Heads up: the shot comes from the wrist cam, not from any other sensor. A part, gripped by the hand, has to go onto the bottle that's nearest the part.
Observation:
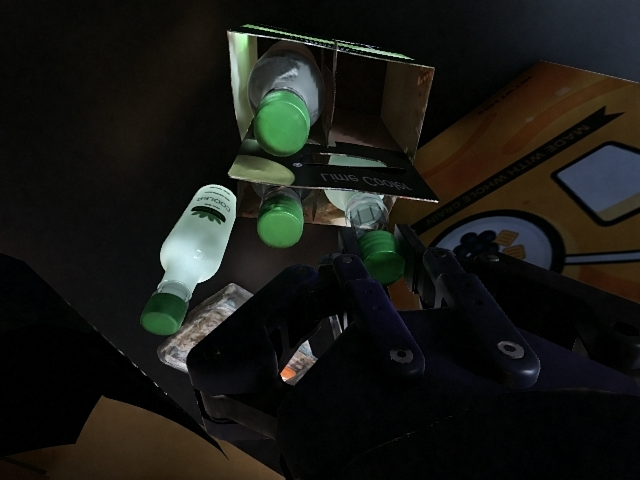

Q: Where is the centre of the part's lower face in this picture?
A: (375, 248)
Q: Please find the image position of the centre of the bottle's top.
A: (371, 234)
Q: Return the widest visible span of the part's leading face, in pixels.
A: 48
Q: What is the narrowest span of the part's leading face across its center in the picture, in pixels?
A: 36
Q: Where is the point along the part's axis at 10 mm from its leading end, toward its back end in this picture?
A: (378, 260)
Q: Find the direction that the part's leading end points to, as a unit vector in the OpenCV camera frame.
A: [-0.06, -0.60, 0.80]
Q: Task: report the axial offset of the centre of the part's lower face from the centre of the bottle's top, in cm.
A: 0.84
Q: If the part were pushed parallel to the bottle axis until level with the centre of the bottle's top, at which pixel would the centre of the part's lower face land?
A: (372, 239)
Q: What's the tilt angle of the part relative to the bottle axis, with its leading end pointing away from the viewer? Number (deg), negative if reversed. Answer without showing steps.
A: -1
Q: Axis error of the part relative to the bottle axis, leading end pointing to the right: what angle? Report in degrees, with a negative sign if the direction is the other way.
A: -1
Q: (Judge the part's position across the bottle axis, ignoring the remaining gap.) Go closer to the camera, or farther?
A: Closer.
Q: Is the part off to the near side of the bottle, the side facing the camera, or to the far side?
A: far
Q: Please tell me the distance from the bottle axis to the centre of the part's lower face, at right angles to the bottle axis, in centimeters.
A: 0.37
